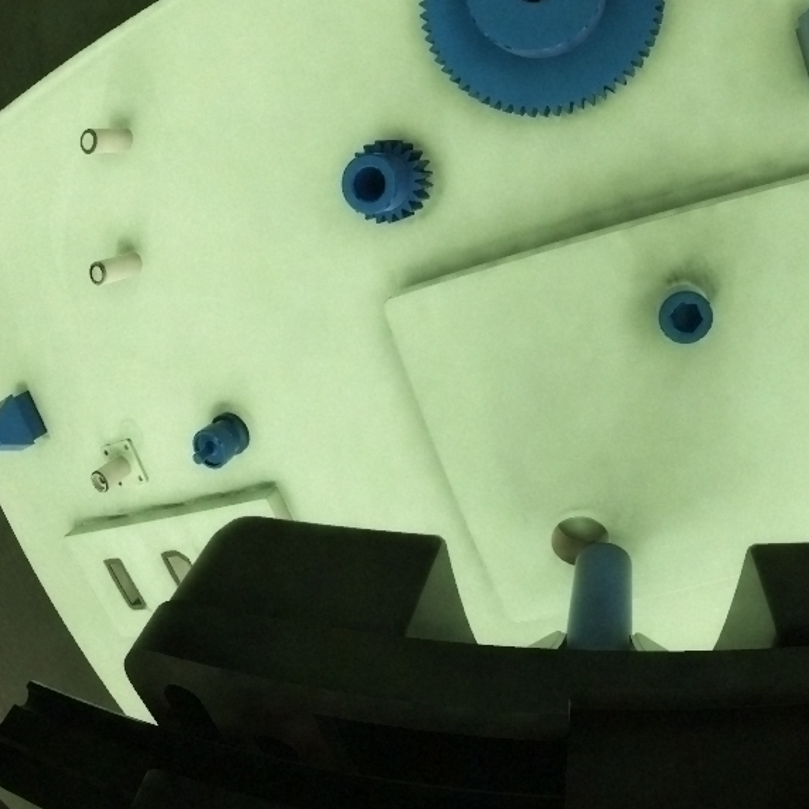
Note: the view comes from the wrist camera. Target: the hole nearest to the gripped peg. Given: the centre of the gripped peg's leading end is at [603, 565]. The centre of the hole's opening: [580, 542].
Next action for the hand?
Move the gripped peg 7.1 mm to the left and 3.4 mm nearer to the camera. Then guide it straight in.
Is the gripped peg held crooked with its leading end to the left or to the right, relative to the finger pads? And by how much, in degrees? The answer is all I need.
right, 1 deg
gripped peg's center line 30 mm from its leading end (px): [599, 631]
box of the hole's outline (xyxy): [551, 516, 610, 565]
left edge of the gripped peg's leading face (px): [575, 562]
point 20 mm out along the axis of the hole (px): [575, 582]
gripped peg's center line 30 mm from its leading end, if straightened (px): [599, 632]
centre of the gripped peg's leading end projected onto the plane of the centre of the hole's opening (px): [604, 554]
